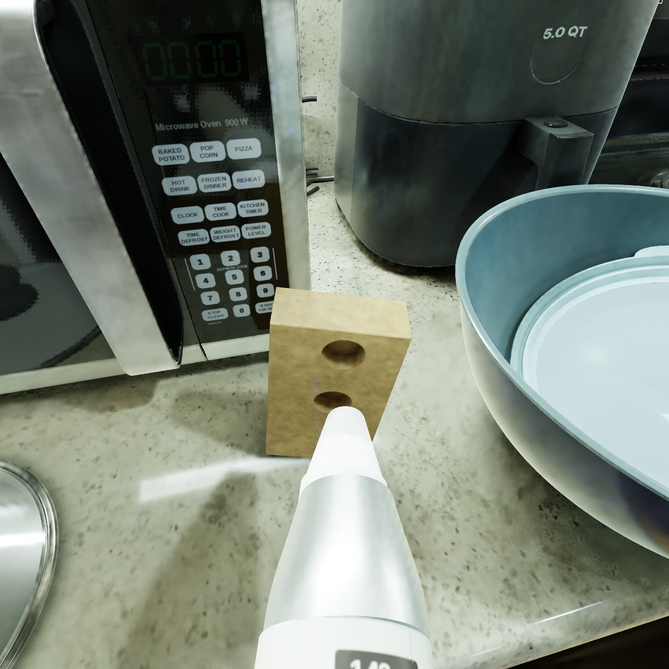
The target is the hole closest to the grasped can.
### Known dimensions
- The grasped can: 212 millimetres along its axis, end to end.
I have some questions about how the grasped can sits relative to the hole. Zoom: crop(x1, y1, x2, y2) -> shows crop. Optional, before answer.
crop(190, 280, 500, 590)
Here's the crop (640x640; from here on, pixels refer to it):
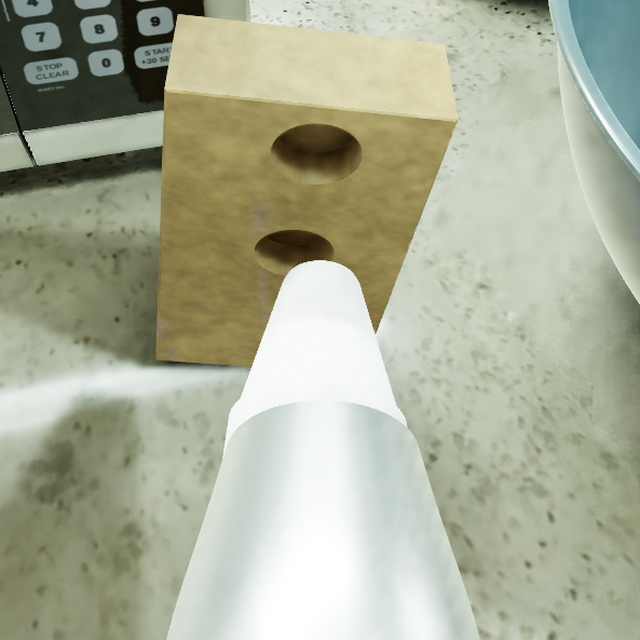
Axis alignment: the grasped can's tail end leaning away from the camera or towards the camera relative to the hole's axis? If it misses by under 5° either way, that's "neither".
Towards
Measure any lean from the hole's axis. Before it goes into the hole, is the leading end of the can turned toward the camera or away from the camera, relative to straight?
away
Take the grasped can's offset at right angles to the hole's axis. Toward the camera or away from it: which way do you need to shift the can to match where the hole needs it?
Toward
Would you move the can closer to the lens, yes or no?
Yes
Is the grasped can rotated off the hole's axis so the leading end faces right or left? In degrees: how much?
1° right
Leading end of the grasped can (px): [321, 278]
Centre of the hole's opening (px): [316, 155]
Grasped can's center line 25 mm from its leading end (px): [319, 369]
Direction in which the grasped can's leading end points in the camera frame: [0.04, -0.62, 0.78]
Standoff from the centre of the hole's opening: 29.6 mm
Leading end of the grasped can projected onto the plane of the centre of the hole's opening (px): [319, 184]
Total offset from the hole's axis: 11.3 mm
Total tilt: 6°
